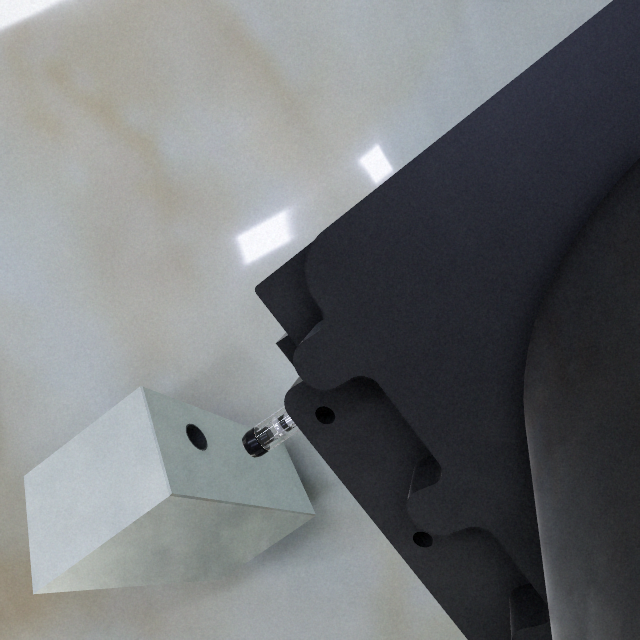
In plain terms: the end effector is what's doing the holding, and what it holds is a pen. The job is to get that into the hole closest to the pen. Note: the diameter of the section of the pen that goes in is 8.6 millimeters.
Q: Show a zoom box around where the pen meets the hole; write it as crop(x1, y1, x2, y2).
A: crop(130, 400, 320, 590)
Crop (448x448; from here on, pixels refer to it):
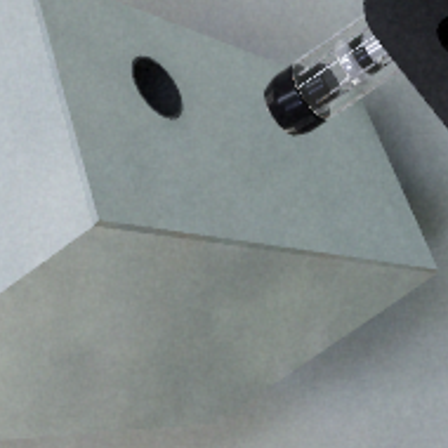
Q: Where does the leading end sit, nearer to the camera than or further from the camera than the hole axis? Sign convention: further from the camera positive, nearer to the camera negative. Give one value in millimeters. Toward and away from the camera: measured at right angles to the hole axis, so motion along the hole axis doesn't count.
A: -9.1
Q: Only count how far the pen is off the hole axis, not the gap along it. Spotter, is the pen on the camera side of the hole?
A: Yes
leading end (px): (280, 111)
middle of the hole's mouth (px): (157, 87)
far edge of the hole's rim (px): (171, 78)
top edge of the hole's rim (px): (138, 59)
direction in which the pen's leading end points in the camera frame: [-0.81, 0.57, 0.11]
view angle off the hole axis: 63°
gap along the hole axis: 16.7 mm
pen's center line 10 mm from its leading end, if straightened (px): (340, 68)
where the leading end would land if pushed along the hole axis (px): (181, 182)
